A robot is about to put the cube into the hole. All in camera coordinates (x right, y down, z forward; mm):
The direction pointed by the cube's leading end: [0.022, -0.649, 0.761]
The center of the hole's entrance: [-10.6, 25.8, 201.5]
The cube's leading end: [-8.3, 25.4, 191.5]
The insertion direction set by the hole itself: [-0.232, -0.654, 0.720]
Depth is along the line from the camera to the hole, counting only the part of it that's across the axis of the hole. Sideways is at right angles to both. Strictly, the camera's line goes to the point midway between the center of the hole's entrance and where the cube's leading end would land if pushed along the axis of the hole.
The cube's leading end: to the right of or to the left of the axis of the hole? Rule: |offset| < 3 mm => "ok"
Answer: ok
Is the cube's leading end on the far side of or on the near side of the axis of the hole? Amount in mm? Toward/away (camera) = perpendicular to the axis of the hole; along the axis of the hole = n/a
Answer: 6.9 mm to the near side
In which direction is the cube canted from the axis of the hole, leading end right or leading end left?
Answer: Right
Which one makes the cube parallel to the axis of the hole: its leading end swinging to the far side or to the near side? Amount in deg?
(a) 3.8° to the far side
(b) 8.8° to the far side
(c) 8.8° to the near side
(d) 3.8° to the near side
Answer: d
